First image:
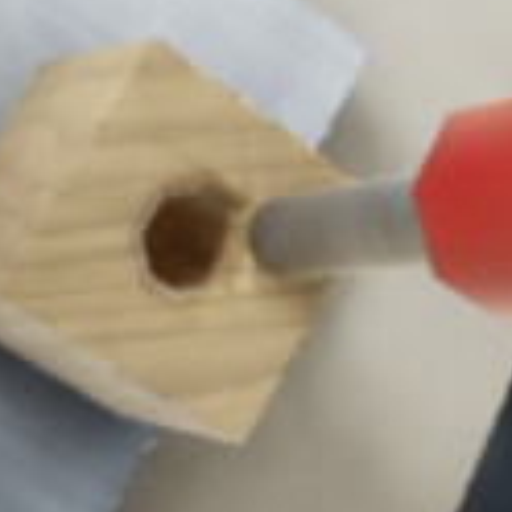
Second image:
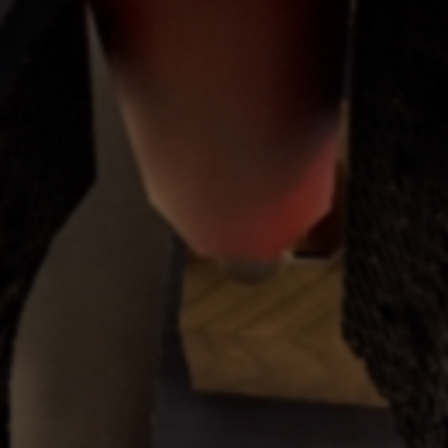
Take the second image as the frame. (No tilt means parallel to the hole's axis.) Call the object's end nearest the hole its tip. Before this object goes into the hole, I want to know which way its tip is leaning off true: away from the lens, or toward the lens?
Away from the lens

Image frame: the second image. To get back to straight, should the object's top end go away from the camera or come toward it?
Away

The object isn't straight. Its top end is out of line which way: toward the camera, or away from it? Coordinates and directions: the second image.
toward

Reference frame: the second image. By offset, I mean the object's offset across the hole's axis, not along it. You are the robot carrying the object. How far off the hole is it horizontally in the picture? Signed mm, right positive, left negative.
-8 mm

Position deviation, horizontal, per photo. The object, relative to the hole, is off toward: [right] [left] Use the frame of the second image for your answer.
Left

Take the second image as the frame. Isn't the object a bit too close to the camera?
Yes
